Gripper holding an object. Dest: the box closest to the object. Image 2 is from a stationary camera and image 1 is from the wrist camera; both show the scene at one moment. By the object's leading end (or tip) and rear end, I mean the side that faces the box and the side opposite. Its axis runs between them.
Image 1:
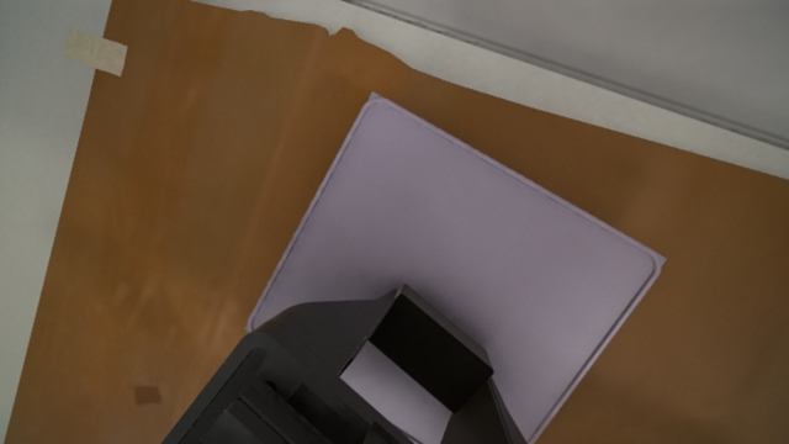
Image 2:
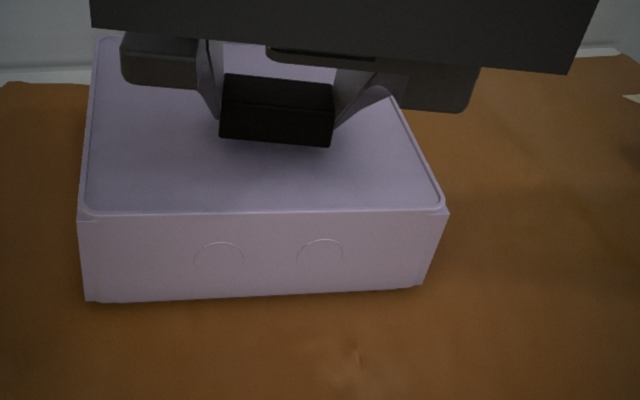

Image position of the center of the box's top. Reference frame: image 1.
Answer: (434, 298)

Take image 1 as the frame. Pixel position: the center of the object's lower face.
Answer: (428, 335)

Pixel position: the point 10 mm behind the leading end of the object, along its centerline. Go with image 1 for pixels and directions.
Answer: (428, 344)

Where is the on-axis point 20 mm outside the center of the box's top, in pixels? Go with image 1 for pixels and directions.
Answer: (434, 314)

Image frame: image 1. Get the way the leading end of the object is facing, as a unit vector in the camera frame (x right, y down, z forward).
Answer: [0.12, -0.06, 0.99]

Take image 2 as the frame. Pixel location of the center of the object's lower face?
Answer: (274, 128)

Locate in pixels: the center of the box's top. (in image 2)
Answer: (255, 114)

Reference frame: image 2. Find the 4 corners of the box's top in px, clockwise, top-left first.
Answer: (99, 37), (366, 50), (444, 207), (82, 214)

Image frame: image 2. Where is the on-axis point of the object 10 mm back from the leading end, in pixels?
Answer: (276, 110)

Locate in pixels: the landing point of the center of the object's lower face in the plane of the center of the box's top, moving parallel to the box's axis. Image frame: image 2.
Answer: (273, 134)

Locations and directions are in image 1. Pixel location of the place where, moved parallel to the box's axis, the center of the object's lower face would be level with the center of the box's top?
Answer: (429, 332)

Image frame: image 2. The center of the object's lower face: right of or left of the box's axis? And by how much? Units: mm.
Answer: 10 mm right

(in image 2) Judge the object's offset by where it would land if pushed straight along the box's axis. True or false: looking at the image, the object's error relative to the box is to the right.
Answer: True

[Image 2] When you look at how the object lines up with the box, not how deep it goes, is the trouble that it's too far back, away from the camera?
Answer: No

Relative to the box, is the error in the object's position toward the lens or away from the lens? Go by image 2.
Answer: Toward the lens

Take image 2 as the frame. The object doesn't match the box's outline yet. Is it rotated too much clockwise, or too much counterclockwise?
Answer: It's rotated too much clockwise.

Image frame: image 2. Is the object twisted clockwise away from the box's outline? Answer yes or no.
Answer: Yes
